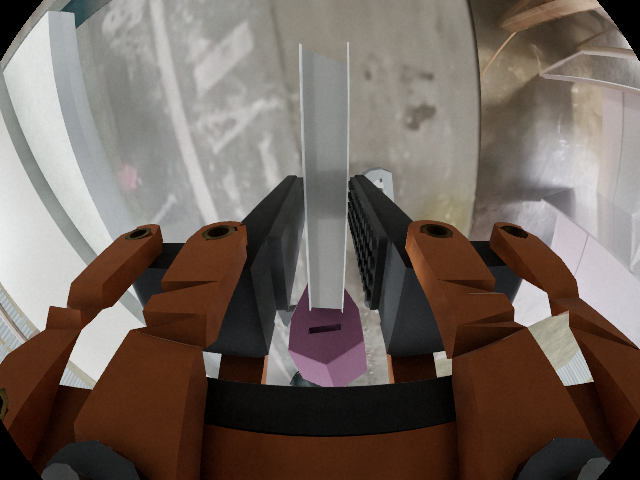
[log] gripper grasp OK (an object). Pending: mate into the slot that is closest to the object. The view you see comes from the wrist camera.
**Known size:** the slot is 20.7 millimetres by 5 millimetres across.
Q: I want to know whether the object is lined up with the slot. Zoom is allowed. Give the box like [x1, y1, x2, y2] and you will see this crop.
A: [210, 210, 410, 410]
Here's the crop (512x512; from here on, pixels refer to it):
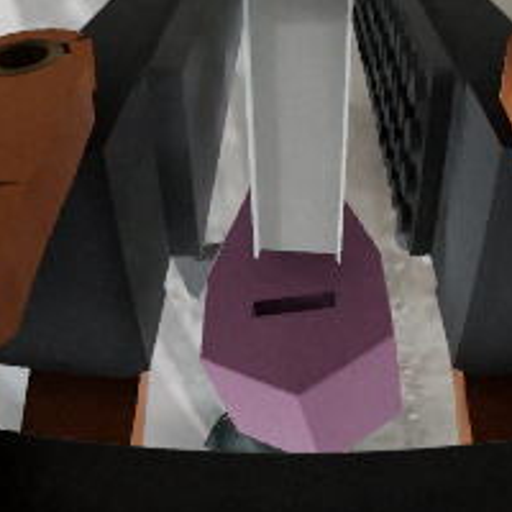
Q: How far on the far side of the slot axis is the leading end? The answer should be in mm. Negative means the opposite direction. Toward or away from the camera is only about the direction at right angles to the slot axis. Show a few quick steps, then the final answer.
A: Leading end at (298, 254), slot at (293, 304)
Gap along the axis ≈ 16.1 mm
Pushed straight in, it lands at (309, 297)
Its miss has a component of 3.1 px further from the camera
Scale that way ≈ 3.11 px/mm
Offset = 3.1 / 3.11 = 1.0 mm
Final answer: 1.0
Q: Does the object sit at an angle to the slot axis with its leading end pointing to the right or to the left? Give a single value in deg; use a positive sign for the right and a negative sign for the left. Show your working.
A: Leading end at (298, 254)
50 mm back along its center line: (297, 61)
If it were straight, that would be at (251, 71)
The difference has a component of 47.4 px to the right
At about 5.42 px/mm, that's 47.4 / 5.42 = 8.7 mm
Its back end leans asin(8.7 / 50) = 10° that way, so its leading end points to the left
Final answer: -10
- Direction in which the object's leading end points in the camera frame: [0.02, 0.87, 0.49]
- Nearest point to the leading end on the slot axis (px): (281, 262)
